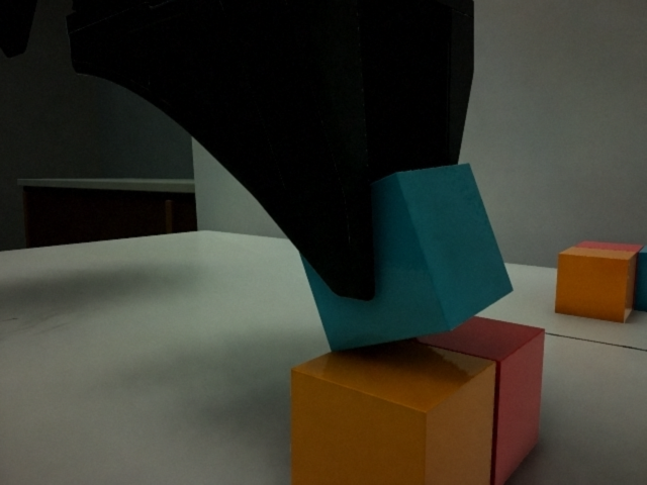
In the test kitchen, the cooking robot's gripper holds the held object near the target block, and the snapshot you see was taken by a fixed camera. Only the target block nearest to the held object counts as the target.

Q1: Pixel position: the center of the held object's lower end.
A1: (423, 321)
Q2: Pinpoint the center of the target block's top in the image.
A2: (395, 364)
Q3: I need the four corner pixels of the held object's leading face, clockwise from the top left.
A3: (330, 352), (404, 314), (514, 290), (450, 331)
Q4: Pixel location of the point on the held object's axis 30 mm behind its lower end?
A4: (390, 223)
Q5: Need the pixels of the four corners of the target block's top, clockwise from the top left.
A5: (288, 367), (374, 332), (497, 361), (426, 412)
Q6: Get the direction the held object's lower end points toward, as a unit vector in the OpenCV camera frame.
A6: [0.31, 0.95, -0.05]
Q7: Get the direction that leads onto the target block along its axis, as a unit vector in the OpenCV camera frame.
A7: [0.00, 0.99, 0.13]
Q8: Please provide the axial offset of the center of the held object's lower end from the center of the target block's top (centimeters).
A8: 0.84 cm
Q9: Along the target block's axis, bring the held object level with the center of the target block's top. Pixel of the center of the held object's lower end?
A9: (422, 349)
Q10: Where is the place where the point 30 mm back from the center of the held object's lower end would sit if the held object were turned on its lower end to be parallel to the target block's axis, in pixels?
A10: (426, 217)
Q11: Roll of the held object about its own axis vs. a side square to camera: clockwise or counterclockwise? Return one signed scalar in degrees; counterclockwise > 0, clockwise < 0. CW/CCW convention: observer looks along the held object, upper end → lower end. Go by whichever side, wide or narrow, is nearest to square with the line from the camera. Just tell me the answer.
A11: -34.4
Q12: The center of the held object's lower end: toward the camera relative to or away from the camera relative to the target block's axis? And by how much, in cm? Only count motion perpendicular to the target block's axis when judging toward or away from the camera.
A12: Away, 1.36 cm
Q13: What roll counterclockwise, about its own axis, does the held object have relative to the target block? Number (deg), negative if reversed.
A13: -1.9
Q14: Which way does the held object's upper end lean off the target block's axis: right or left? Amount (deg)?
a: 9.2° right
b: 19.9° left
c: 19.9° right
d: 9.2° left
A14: b
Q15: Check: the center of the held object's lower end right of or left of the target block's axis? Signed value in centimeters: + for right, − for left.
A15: 0.74
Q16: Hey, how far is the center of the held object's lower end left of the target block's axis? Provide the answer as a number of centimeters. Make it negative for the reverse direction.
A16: -0.74
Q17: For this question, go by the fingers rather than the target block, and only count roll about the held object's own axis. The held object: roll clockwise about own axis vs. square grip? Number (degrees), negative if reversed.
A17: 1.5
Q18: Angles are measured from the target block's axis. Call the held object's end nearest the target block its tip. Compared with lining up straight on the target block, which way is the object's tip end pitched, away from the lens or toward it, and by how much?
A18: Toward the lens, 7.4°
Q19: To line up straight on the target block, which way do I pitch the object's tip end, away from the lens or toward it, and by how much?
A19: Away from the lens, 7.4°
